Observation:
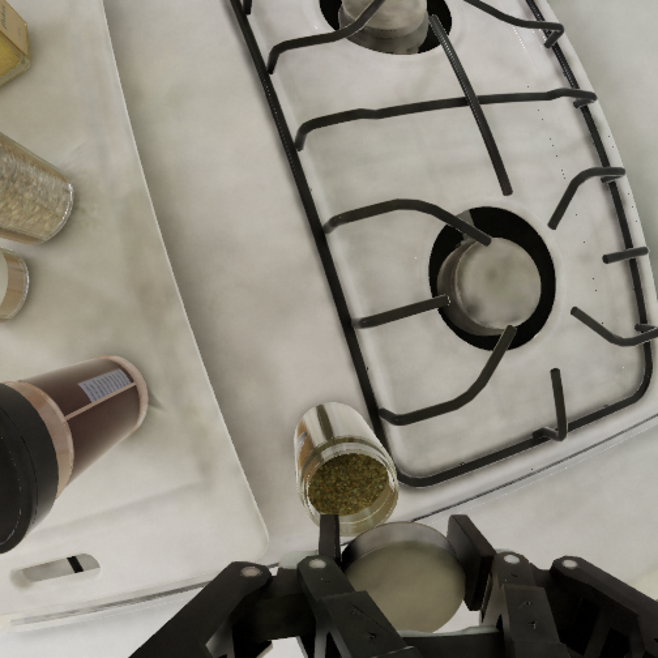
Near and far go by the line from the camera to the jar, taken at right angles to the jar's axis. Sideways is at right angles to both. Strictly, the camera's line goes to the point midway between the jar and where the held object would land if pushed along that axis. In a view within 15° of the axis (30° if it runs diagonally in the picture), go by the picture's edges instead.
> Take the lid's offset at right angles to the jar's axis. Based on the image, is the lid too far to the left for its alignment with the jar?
No
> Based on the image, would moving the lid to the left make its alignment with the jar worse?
No
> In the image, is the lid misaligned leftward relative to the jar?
No
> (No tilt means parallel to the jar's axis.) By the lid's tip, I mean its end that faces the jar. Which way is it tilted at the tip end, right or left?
right
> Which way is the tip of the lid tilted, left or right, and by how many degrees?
Right, 5 degrees
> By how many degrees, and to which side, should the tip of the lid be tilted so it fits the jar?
5° to the left
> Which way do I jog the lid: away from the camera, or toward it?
toward
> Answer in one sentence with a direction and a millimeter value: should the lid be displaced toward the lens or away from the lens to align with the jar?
It should be displaced 21.0 mm toward the lens.
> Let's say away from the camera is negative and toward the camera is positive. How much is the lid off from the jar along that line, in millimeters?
-21.0 mm
